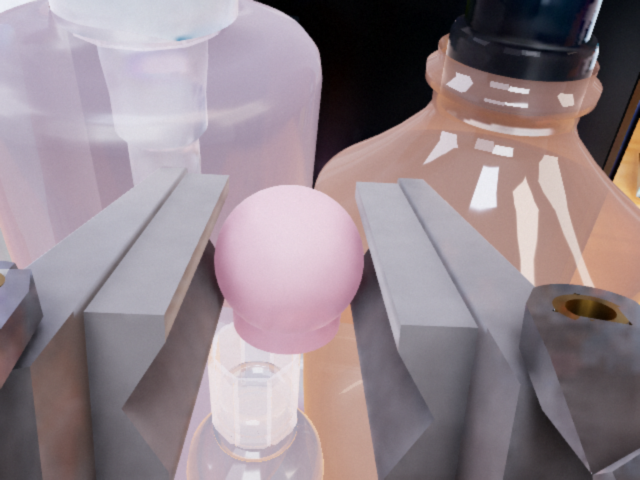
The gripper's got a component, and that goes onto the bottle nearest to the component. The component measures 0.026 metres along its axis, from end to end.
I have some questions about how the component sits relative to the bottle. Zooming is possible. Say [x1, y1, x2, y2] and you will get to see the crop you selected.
[110, 110, 480, 480]
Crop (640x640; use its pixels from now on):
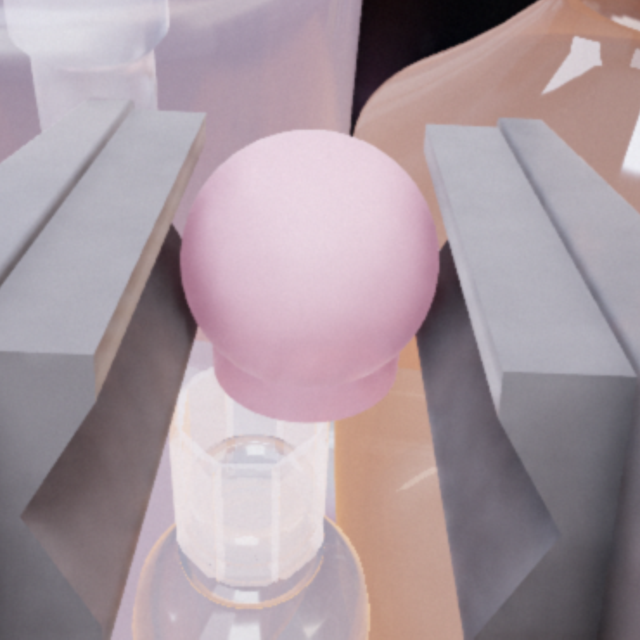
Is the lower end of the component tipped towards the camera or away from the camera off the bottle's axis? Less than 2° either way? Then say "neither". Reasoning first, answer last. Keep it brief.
Lower end at (305, 363)
20 mm back along its center line: (313, 196)
If it were straight, that would be at (311, 213)
The difference has a component of 17.8 px away from the camera
At about 6.48 px/mm, that's 17.8 / 6.48 = 2.7 mm
Its top leans asin(2.7 / 20) = 8° that way, so its lower end points towards the camera
Final answer: Towards
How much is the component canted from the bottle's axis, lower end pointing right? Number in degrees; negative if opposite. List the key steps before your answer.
Lower end at (305, 363)
20 mm back along its center line: (313, 196)
If it were straight, that would be at (311, 213)
The difference has a component of 2.6 px right
At about 10.61 px/mm, that's 2.6 / 10.61 = 0.2 mm
Its top leans asin(0.2 / 20) = 1° that way, so its lower end points left
Final answer: -1
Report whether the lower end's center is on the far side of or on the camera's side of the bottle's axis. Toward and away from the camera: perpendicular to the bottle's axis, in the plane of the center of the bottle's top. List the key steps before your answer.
Lower end at (305, 363), bottle at (251, 411)
Gap along the axis ≈ 10.7 mm
Pushed straight on, it lands at (303, 430)
Its miss has a component of 19.9 px towards the camera
Scale that way ≈ 6.85 px/mm
Offset = 19.9 / 6.85 = 2.9 mm
Final answer: Camera's side
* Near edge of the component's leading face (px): (307, 425)
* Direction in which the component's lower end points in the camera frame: [-0.06, 0.86, 0.51]
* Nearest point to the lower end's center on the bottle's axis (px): (251, 343)
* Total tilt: 8°
